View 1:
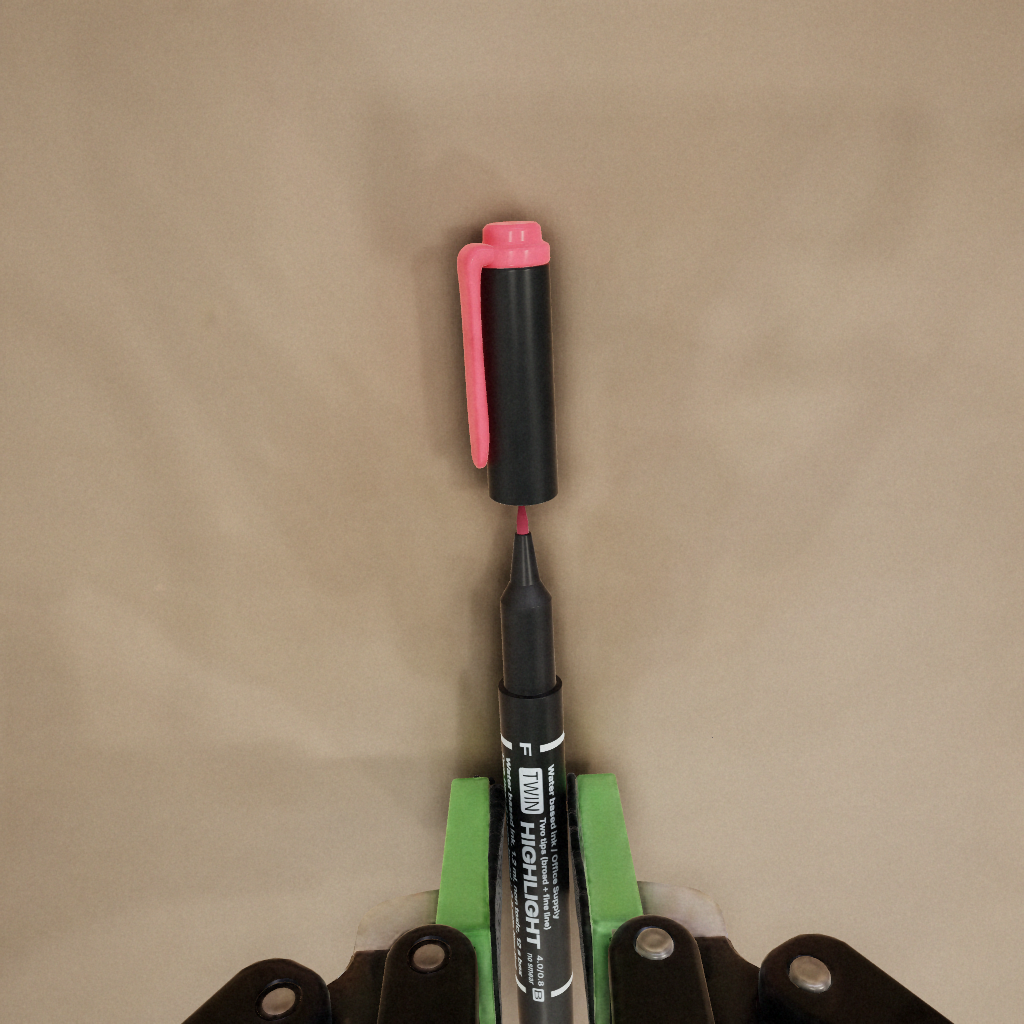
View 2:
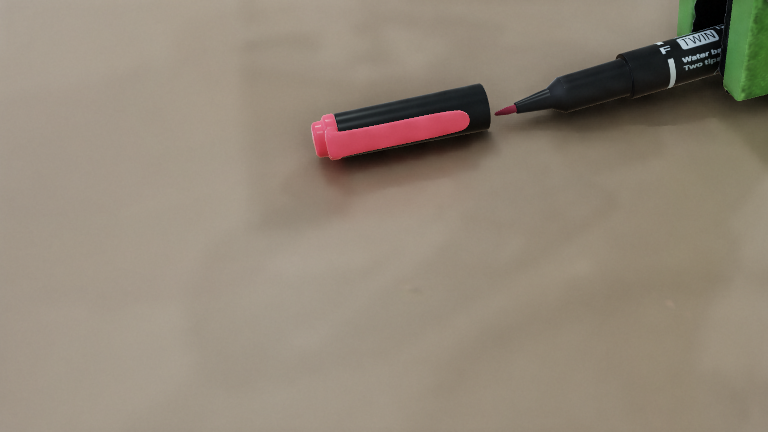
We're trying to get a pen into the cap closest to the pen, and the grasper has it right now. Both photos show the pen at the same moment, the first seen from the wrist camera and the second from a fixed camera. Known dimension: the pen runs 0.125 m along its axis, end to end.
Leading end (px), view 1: (521, 501)
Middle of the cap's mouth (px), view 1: (523, 493)
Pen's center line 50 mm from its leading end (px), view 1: (534, 779)
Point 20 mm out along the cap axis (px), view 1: (528, 608)
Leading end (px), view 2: (494, 114)
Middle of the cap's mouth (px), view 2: (483, 106)
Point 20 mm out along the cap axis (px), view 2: (566, 89)
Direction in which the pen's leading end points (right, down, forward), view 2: [-0.96, 0.28, -0.03]
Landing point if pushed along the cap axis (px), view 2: (484, 116)
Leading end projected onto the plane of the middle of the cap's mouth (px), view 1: (520, 487)

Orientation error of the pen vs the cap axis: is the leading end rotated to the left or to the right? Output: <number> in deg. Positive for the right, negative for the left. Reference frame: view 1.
0

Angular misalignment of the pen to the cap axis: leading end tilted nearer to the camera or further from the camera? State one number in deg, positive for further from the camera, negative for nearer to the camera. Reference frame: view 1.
6

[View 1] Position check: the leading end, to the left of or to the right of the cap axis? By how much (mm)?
Left, 0.4 mm

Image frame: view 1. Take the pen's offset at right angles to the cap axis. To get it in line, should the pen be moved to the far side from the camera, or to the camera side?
To the camera side, 2.6 mm.

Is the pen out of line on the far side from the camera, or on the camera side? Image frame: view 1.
On the far side from the camera, 2.6 mm.

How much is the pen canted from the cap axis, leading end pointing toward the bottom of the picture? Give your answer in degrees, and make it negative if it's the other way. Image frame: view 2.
5
